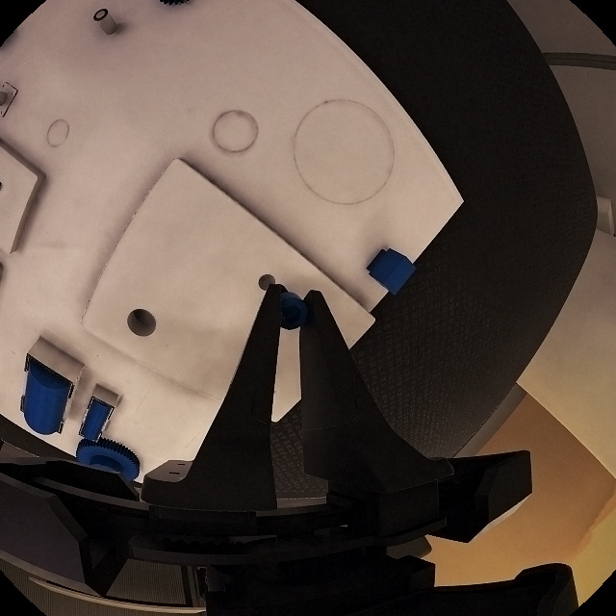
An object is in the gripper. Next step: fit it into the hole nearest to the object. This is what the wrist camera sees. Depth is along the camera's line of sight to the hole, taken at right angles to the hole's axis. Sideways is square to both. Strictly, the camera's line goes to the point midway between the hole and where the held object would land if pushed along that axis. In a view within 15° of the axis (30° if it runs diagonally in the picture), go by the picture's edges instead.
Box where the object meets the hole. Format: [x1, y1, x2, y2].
[210, 230, 310, 330]
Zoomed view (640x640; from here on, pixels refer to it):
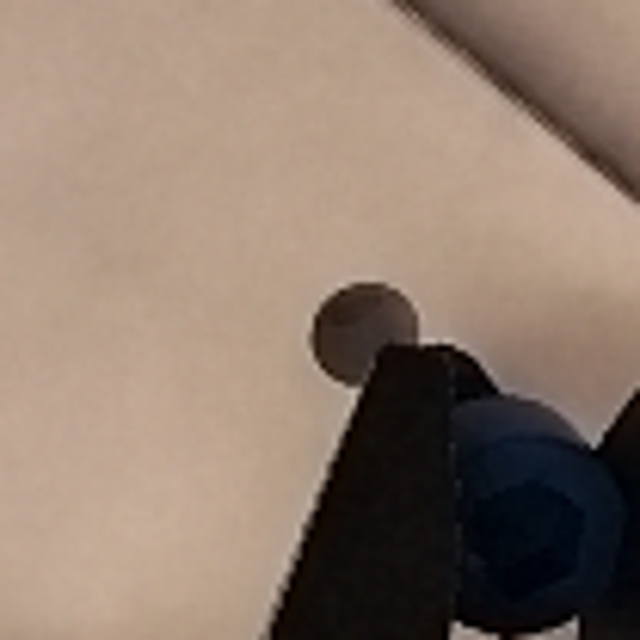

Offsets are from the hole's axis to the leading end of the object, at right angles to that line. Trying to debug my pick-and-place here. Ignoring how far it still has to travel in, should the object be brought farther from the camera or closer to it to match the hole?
Farther

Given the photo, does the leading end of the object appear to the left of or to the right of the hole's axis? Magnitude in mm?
right, 2.5 mm

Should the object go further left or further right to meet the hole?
left

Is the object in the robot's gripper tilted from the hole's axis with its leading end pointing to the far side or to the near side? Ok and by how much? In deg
far side, 5 deg

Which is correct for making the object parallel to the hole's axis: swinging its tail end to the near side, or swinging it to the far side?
far side

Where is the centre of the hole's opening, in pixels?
(366, 335)

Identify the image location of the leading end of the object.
(432, 396)

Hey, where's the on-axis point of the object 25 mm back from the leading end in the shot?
(513, 522)

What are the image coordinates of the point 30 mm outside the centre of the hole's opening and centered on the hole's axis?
(440, 496)

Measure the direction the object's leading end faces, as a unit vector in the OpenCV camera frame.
[-0.29, -0.35, 0.89]

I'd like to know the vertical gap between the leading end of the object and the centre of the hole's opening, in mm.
19.4 mm

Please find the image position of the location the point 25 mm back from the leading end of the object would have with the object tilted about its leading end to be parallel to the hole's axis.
(516, 560)

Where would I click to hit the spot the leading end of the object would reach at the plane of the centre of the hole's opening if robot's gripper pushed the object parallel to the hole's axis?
(384, 303)
